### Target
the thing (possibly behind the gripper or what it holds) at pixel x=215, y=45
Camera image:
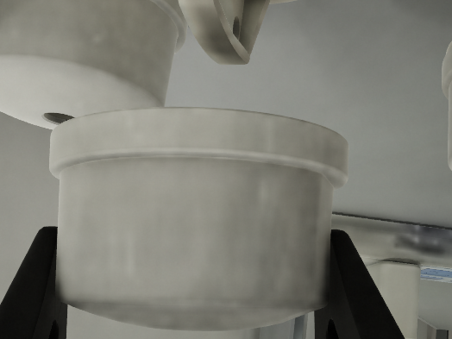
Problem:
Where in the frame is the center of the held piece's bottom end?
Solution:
(201, 145)

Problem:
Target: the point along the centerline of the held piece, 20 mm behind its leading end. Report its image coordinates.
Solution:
(197, 261)

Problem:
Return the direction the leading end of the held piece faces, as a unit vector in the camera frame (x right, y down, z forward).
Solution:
[0.03, -0.99, 0.15]

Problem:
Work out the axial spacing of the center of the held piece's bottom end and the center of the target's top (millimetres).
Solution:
16.5 mm

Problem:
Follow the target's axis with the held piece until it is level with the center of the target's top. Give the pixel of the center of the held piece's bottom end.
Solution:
(212, 59)

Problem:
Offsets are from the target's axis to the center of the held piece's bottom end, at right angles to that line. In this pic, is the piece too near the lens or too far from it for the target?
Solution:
Too far

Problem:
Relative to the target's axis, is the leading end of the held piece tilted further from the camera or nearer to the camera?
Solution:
Nearer

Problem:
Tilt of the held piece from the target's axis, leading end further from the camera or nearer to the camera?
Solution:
Nearer

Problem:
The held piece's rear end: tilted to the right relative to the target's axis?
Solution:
Yes

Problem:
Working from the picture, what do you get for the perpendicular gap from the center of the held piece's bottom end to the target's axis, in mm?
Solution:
5.8 mm

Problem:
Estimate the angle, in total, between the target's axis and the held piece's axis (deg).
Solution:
7°
